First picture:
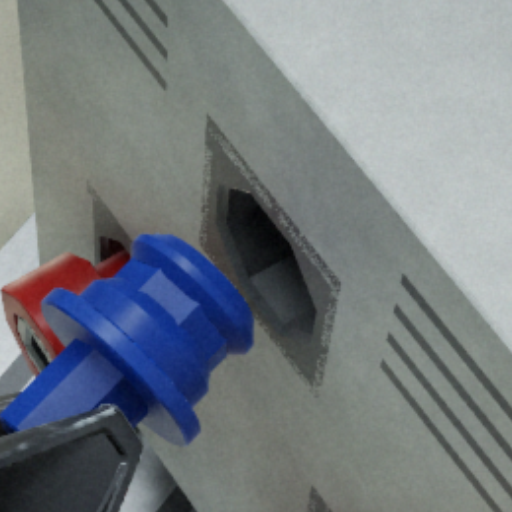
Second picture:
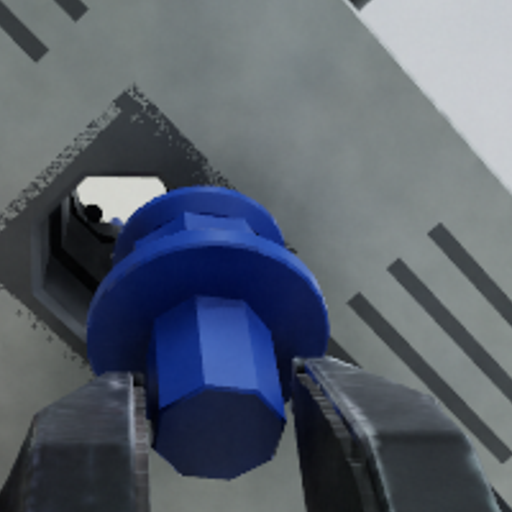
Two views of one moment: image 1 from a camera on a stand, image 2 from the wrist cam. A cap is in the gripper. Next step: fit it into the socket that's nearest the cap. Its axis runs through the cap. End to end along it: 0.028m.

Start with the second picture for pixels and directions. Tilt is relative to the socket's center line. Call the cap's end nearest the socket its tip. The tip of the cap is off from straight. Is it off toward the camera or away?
toward
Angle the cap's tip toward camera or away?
away
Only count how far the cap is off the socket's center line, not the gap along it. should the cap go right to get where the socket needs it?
no
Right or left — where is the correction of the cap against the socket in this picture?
Left
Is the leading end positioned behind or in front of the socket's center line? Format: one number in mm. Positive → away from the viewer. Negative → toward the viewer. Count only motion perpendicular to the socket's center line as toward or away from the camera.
-4.0
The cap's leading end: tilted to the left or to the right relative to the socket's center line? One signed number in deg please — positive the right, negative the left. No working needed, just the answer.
-1
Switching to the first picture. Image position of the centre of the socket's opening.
[265, 263]
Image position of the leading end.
[207, 279]
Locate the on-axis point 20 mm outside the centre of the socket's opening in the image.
[123, 341]
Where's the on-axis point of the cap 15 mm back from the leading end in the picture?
[115, 372]
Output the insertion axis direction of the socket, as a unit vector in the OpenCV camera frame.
[0.85, -0.47, 0.25]
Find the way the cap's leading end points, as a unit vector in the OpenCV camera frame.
[0.69, -0.70, 0.17]
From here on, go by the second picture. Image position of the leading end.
[197, 249]
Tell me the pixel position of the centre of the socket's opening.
[121, 258]
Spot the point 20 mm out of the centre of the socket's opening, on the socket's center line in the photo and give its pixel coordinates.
[118, 323]
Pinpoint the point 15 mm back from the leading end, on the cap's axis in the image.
[207, 340]
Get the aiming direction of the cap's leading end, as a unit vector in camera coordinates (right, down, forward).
[-0.04, -0.65, 0.76]
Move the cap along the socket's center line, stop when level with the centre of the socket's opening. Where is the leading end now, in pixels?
[193, 220]
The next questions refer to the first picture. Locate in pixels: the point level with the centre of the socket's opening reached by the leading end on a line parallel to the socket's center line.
[282, 238]
